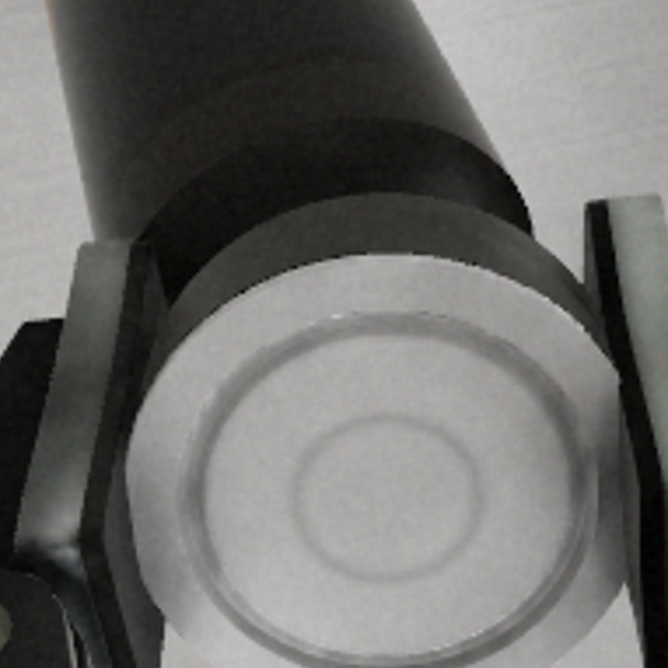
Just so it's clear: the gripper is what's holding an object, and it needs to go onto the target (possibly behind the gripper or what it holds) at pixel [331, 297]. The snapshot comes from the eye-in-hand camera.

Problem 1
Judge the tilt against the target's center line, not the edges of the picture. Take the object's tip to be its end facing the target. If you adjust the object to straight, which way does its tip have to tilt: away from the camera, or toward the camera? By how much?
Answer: Toward the camera, 20 degrees
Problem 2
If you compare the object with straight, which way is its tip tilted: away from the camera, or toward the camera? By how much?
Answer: Away from the camera, 20 degrees
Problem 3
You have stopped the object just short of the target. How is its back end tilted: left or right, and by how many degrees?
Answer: Left, 9°
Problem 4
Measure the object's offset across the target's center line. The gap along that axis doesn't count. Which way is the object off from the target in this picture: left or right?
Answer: right
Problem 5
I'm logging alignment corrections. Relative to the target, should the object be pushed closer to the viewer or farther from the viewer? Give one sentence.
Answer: It should be pushed farther from the viewer.
